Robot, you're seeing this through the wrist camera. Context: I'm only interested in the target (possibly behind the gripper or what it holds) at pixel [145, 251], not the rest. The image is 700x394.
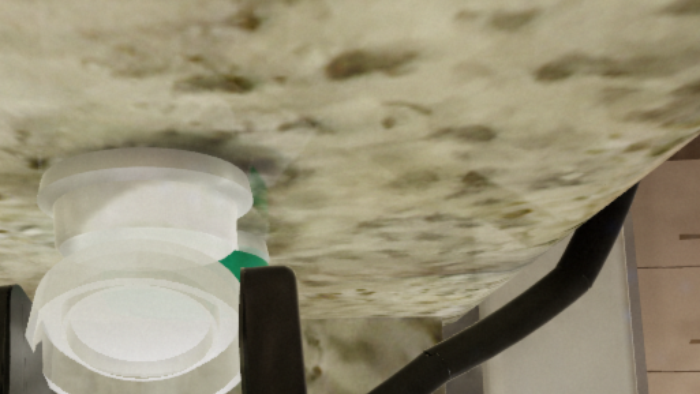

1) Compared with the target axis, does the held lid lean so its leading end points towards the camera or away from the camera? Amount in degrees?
away, 28 degrees
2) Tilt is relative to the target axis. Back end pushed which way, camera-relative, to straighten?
Away from the camera.
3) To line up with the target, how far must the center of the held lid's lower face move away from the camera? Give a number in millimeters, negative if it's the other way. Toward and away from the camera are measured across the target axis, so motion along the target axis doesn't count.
2.3
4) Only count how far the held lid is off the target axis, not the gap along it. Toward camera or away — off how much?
2.3 mm toward the camera.
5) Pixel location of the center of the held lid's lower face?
[140, 314]
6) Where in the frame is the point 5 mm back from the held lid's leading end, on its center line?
[139, 342]
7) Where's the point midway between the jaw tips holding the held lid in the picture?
[138, 301]
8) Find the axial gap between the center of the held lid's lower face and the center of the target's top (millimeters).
10.0 mm
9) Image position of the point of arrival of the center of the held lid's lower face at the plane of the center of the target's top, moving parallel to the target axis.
[141, 247]
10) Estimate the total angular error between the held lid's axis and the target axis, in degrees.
28 degrees
